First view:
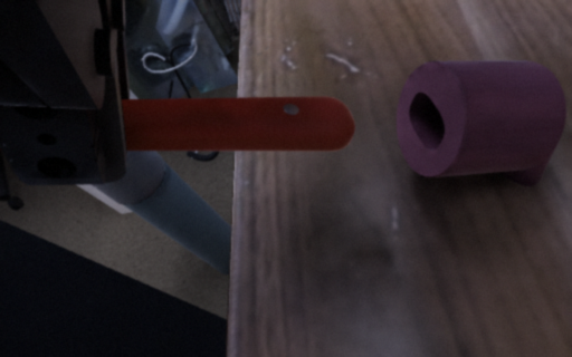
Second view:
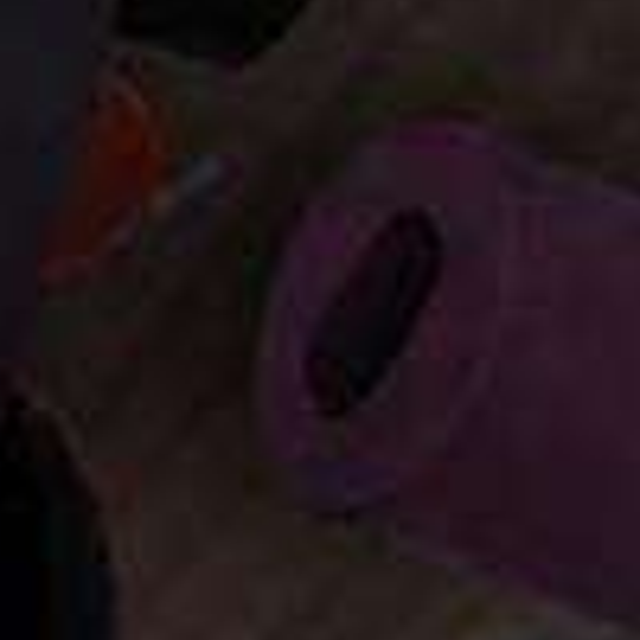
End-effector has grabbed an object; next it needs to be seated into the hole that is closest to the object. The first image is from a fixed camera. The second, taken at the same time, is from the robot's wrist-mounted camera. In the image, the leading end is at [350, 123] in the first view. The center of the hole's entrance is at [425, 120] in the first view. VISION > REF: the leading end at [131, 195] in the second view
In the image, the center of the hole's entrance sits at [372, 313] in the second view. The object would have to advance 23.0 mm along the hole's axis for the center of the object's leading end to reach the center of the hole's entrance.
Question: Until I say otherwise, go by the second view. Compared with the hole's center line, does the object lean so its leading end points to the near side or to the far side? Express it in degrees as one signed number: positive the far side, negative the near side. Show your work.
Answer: If it were straight, the object would be seen about 64° from end-on
It's seen about 62° from end-on
Its rear end leans 64 - 62 = 2° to the near side, so its leading end points to the far side
Answer: +2
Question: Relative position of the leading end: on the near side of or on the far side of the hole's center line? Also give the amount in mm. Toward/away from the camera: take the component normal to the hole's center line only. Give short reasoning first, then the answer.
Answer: The second view: leading end at [131, 195], hole at [372, 313]
The first view: leading end at [350, 123], hole at [425, 120]
Let g be the gap along the axis, d the offset away from the second view's camera, and s the offset downward in the second view
s ≈ -1.6 mm
In the second view it looks 19.9 mm out along the axis: 0.86 g + 0.51 d = 19.9
In the first view it looks -0.2 mm across the axis (down is positive): 0.94 d + 0.33 s = -0.2
Solving: g = 22.9 mm, d = 0.3 mm
Answer: 0.3 mm to the far side
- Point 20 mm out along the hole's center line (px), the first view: [363, 123]
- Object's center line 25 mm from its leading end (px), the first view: [265, 123]
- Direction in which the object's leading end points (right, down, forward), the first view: [0.96, -0.04, 0.27]
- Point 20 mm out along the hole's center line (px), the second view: [158, 228]
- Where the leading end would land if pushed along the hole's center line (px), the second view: [377, 293]
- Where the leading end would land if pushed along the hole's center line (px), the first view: [422, 120]
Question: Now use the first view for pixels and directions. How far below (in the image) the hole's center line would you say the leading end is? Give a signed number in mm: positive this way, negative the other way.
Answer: -0.2
